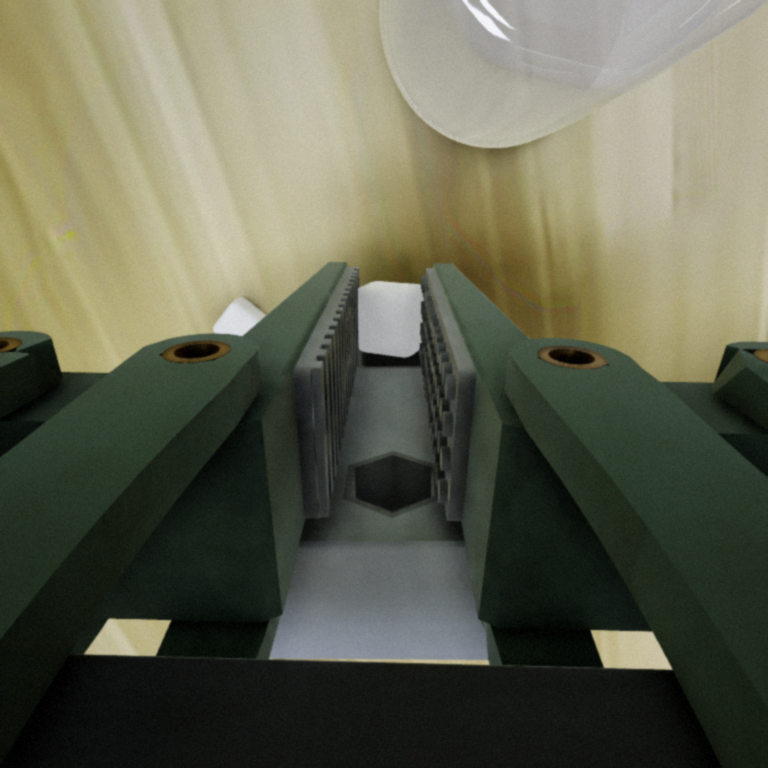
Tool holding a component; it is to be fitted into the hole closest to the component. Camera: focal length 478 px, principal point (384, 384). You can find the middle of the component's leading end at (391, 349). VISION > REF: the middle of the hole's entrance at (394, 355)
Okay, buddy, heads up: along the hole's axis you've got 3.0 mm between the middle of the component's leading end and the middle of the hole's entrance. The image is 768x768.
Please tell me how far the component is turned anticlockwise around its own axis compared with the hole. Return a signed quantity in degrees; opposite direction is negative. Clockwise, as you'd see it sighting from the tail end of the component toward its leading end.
-23.7
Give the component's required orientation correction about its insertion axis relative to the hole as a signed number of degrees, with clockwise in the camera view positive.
-23.7°
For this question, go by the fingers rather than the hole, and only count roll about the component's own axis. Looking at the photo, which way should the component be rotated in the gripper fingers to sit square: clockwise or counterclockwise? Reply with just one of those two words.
counterclockwise
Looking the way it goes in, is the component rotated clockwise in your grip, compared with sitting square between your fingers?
Yes
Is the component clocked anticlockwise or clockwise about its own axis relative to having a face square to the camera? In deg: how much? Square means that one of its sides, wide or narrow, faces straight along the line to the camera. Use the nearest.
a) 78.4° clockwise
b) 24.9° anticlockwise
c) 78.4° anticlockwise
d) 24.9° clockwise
d
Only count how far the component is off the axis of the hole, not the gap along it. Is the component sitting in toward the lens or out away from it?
in
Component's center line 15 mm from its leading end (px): (389, 291)
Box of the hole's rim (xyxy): [358, 345, 430, 366]
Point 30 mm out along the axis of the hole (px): (392, 237)
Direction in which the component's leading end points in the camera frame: [0.04, 0.91, 0.42]
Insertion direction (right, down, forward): [0.02, 0.91, 0.42]
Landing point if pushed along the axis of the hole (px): (391, 360)
